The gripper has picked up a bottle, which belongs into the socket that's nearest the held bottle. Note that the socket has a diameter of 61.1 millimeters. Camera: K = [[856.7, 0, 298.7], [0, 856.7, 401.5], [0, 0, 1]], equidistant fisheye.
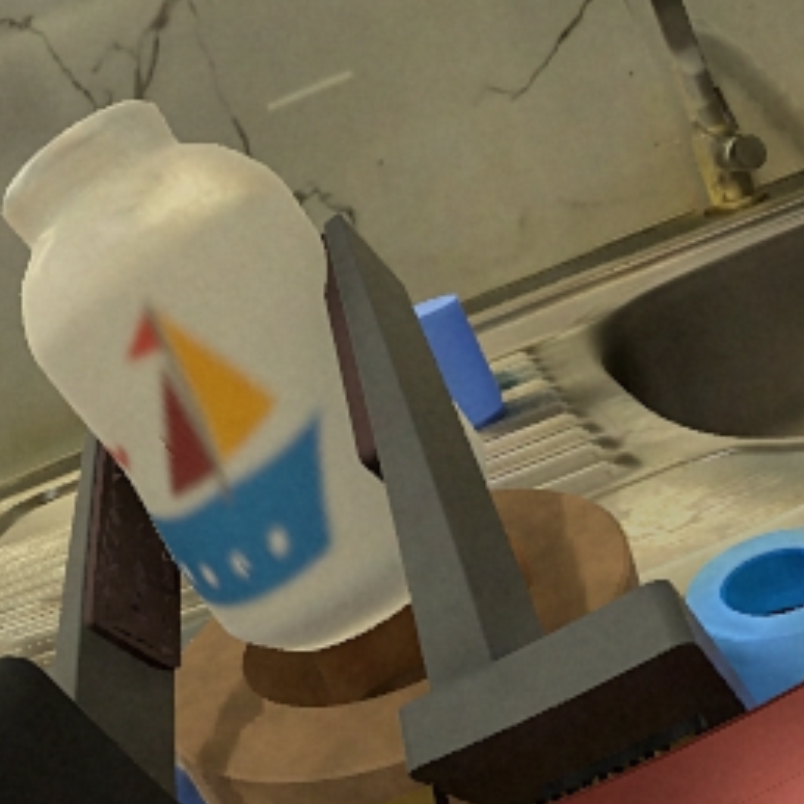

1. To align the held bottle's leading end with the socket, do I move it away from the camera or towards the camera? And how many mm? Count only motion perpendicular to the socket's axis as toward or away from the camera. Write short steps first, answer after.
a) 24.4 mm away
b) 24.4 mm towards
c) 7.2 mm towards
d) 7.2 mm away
Lower end at (385, 575), socket at (384, 608)
Gap along the axis ≈ 9.9 mm
Pushed straight in, it lands at (403, 618)
Its miss has a component of 16.8 px towards the camera
Scale that way ≈ 2.33 px/mm
Offset = 16.8 / 2.33 = 7.2 mm
Answer: d
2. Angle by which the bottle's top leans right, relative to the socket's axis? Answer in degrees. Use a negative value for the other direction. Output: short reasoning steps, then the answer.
Lower end at (385, 575)
50 mm back along its center line: (220, 355)
If it were straight, that would be at (277, 324)
The difference has a component of 64.9 px left
At about 5.8 px/mm, that's 64.9 / 5.8 = 11.2 mm
Its top leans asin(11.2 / 50) = 13° that way, so its lower end points right
Answer: -13
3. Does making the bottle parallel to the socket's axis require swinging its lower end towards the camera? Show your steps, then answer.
If it were straight, the bottle would be seen about 66° from end-on
It's seen about 71° from end-on
Its top leans 71 - 66 = 5° away from the camera, so its lower end points towards the camera
Answer: No
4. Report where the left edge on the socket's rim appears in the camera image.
(241, 667)
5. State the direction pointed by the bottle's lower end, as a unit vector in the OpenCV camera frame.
[0.59, 0.80, 0.12]
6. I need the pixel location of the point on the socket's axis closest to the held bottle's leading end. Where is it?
(365, 566)
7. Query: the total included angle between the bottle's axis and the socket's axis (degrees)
14 deg
